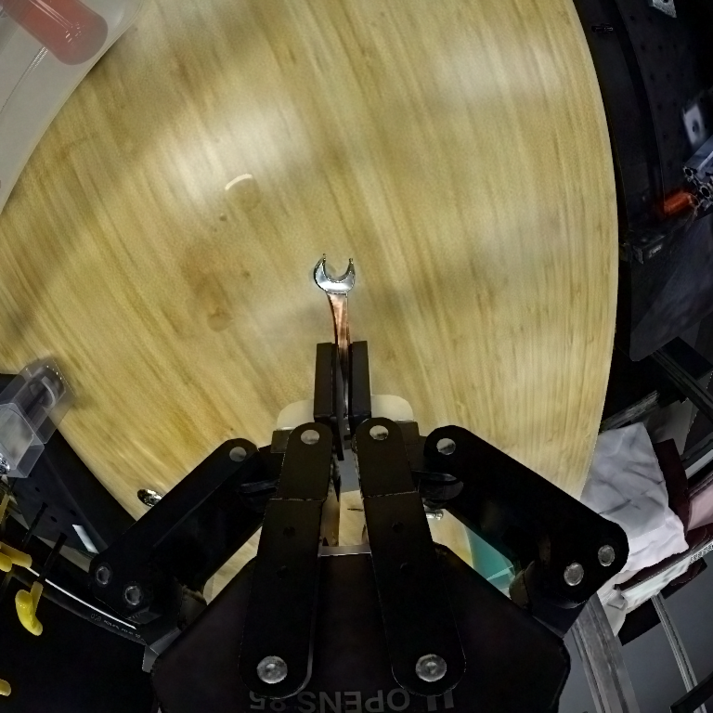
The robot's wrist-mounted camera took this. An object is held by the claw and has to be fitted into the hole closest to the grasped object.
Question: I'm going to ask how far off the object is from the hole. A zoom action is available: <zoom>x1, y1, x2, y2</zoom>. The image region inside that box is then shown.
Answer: <zoom>290, 390, 390, 490</zoom>
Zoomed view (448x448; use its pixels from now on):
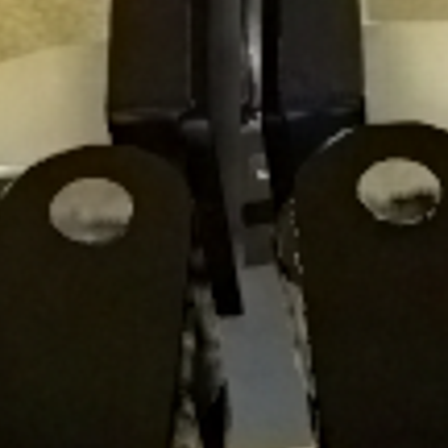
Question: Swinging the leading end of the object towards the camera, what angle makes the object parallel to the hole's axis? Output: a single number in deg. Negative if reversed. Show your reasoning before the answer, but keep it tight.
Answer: If it were straight, the object would be seen about 45° from end-on
It's seen about 34° from end-on
Its tail end leans 45 - 34 = 11° nearer to the camera, so its leading end points further from the camera
So: 11
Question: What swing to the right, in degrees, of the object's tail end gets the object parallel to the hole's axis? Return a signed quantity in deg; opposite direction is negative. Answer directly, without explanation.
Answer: -2
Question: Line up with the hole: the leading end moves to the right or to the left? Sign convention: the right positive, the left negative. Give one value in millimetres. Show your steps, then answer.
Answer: Leading end at [289, 173], hole at [294, 206]
Gap along the axis ≈ 5.0 mm
Pushed straight in, it lands at [295, 205]
Its miss has a component of 1.0 px to the right
Scale that way ≈ 9.36 px/mm
Offset = 1.0 / 9.36 = 0.1 mm
So: -0.1
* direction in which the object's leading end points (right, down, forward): [0.07, 0.71, 0.70]
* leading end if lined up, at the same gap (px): [288, 174]
